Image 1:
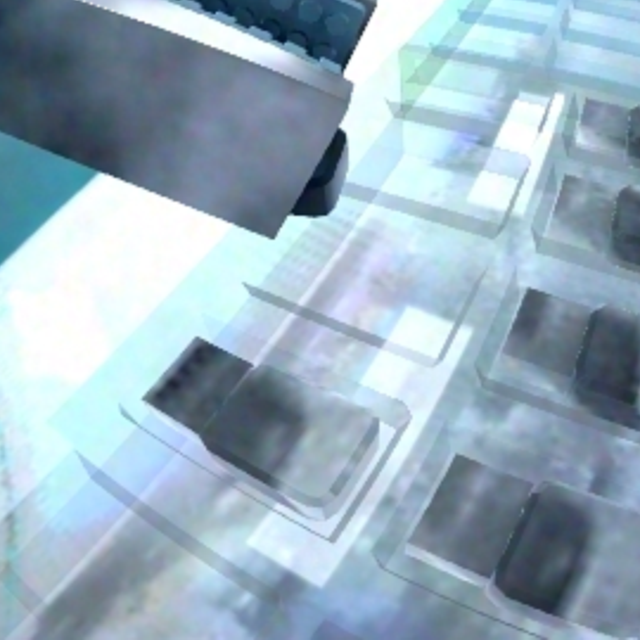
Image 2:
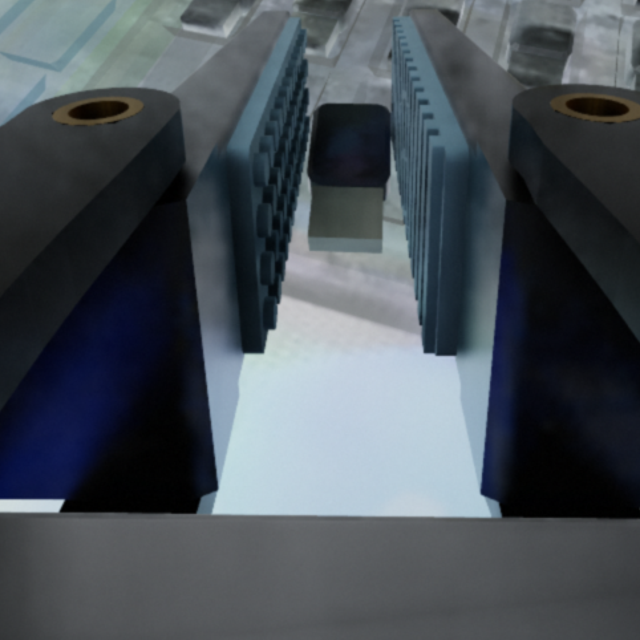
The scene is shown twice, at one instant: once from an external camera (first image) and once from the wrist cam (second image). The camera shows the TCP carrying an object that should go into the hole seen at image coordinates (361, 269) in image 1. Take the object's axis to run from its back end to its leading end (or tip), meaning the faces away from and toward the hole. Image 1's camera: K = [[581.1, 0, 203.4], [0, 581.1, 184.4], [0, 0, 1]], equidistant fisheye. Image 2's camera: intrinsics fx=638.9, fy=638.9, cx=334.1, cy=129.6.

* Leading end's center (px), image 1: (251,182)
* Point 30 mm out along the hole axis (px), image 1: (346,92)
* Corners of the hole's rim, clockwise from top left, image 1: (297,199), (491,259), (442,360), (231,276)
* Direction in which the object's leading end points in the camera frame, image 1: [0.21, 0.77, 0.61]
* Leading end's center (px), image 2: (349,185)
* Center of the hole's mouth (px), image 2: (383,142)
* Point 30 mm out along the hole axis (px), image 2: (385,34)
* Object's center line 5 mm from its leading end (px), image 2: (349,168)
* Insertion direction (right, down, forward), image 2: [0.05, 0.64, 0.77]
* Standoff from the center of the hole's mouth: 10 mm
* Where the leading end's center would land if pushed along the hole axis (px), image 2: (351,214)
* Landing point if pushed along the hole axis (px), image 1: (261,228)
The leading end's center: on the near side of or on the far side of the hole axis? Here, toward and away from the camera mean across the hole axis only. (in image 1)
Far side
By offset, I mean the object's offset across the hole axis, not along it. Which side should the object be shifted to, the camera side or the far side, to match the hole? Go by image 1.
The camera side, 12 mm.
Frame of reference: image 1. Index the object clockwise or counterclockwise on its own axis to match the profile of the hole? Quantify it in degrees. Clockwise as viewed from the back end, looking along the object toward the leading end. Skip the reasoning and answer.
Clockwise, 15 degrees
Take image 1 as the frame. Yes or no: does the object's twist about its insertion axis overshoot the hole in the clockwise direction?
No
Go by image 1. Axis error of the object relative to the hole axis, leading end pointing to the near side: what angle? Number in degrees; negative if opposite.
-1
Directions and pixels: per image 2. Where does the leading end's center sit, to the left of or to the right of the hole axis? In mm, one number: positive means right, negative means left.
-7
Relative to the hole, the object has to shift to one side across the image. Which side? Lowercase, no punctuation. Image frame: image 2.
right
